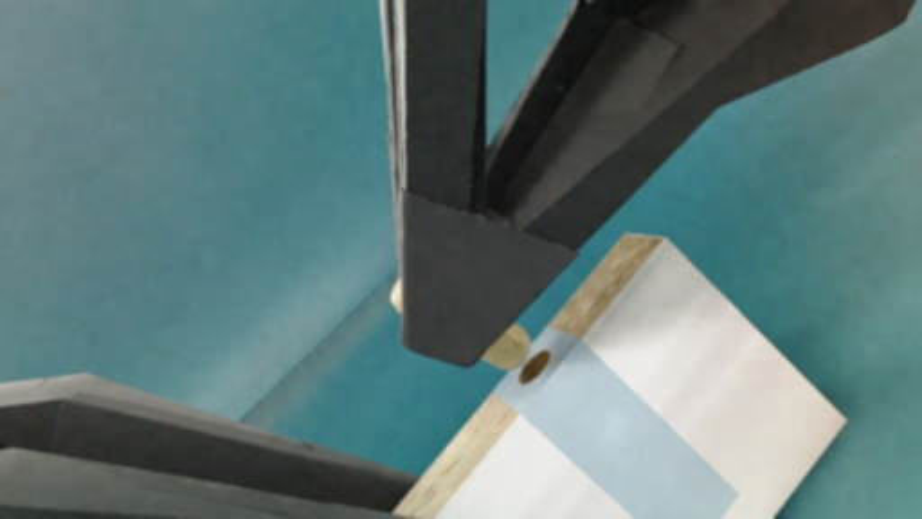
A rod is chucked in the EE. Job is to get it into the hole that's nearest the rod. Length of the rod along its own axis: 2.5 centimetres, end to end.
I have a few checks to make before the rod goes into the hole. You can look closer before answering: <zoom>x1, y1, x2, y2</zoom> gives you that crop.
<zoom>440, 290, 630, 480</zoom>
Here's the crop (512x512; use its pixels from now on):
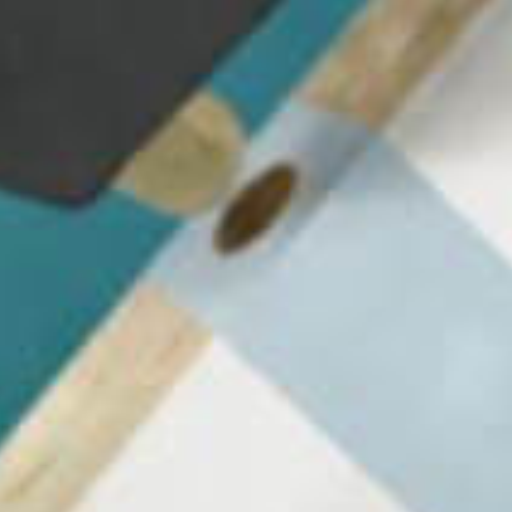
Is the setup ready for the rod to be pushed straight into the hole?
No. Tilt the rod's tail end 10 deg toward the top of the picture and 6 deg away from the viewer, pivoting on its leading end. Move the rod 7 mm away from the viewer. Then push it straight in.
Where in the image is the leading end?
(214, 170)
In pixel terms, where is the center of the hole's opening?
(255, 209)
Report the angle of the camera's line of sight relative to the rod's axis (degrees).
63 deg
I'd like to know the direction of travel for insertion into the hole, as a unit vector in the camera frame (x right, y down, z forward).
[0.72, 0.64, 0.25]
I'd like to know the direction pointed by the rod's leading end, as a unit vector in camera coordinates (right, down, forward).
[0.80, 0.49, 0.35]
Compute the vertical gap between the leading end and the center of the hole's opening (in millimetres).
7 mm
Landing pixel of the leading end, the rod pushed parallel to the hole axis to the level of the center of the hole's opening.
(287, 234)
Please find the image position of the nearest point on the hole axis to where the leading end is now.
(184, 147)
